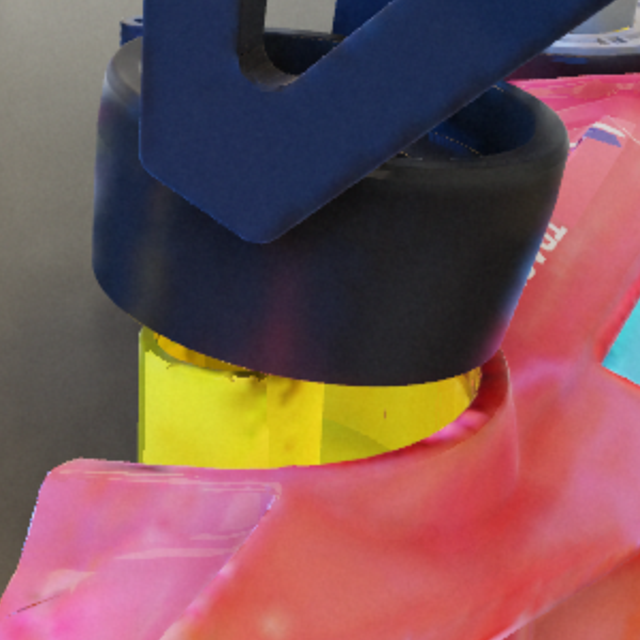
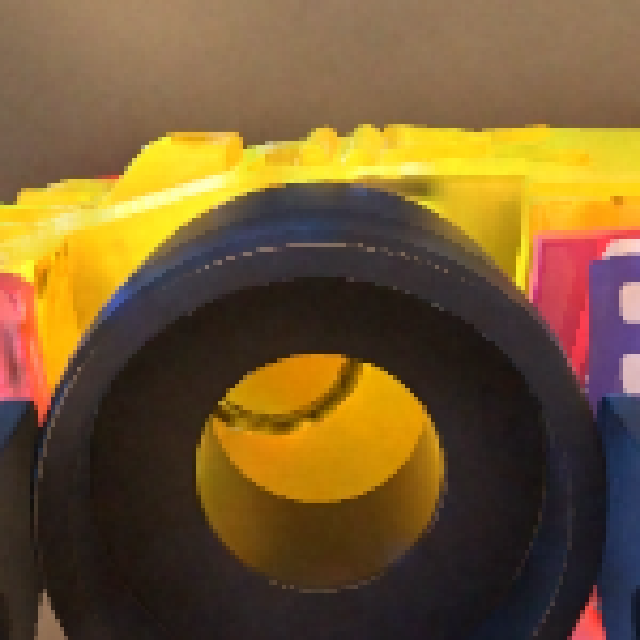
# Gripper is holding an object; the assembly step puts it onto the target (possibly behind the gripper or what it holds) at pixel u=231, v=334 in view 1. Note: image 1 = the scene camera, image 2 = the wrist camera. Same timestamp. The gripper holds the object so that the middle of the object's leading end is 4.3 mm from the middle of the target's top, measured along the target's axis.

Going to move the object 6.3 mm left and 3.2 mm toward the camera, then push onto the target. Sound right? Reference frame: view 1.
Not yet. Tilt the object's back end 8 degrees left, pivoting on its leading end. Then make that move, and push it straight on.
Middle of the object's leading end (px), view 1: [292, 289]
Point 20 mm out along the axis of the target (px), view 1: [237, 161]
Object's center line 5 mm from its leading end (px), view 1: [301, 247]
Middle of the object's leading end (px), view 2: [319, 399]
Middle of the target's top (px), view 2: [269, 340]
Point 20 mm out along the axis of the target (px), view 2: [245, 399]
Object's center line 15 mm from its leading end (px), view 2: [319, 471]
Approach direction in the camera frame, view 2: [0.06, -0.03, 1.00]
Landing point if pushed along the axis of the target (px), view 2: [321, 386]
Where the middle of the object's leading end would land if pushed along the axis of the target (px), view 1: [291, 324]
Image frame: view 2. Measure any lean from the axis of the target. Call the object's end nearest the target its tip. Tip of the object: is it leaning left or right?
Left.
